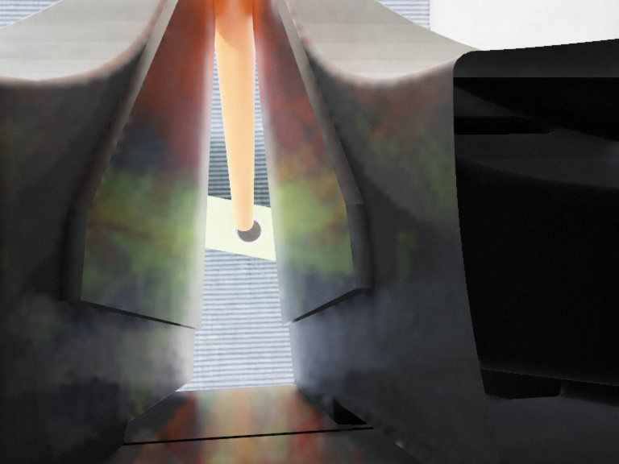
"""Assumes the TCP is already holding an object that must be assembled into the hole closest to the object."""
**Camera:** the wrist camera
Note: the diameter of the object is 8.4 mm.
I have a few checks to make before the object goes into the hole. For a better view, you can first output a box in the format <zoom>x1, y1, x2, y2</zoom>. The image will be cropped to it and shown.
<zoom>190, 180, 290, 280</zoom>
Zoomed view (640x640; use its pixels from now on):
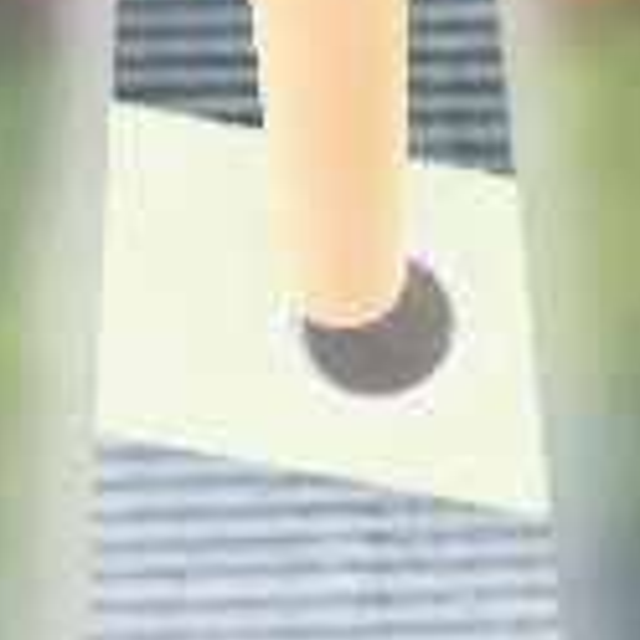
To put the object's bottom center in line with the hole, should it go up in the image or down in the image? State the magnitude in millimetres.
2.5 mm down
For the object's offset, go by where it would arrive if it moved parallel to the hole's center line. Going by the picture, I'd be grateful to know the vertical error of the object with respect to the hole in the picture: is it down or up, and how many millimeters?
Up, 2.5 mm
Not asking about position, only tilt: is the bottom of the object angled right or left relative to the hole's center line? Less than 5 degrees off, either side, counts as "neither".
neither
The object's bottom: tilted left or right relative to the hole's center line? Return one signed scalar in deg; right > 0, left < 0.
0
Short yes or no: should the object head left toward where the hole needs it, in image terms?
No
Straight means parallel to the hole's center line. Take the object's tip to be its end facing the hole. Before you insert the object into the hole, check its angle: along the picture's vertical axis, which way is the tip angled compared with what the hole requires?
Down
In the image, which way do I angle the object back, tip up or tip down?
Tip up
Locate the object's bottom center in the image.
(343, 270)
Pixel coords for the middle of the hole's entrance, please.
(373, 315)
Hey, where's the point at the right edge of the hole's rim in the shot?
(458, 315)
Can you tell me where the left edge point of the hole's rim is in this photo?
(288, 315)
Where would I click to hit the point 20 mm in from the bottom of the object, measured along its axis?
(339, 184)
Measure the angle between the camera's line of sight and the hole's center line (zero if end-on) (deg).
1
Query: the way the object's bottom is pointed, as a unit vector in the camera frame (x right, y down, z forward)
[-0.10, 0.26, 0.96]
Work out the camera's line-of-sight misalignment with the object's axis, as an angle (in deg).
16
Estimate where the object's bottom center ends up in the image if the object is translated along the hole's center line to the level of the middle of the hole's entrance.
(350, 281)
